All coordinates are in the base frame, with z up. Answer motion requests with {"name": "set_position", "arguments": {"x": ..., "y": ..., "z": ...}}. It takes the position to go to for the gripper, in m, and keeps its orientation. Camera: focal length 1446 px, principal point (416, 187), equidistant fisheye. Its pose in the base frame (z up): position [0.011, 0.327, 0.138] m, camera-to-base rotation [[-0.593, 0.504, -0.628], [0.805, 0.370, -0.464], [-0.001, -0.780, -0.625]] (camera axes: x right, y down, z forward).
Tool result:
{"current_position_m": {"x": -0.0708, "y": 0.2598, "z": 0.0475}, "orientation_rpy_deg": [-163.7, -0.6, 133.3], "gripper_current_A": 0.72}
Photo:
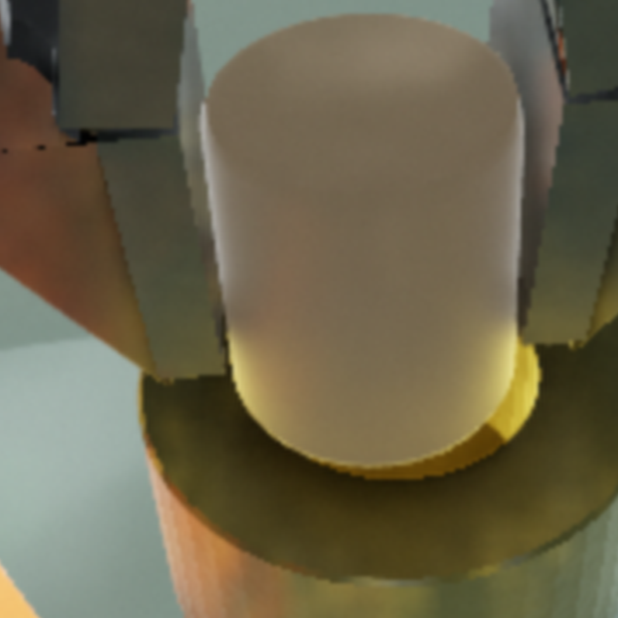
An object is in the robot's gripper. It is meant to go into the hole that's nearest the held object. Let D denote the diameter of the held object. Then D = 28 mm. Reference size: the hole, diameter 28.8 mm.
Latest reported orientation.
[-163.7, -0.6, 133.3]

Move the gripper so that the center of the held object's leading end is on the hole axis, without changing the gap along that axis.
{"name": "set_position", "arguments": {"x": -0.0733, "y": 0.2608, "z": 0.0475}}
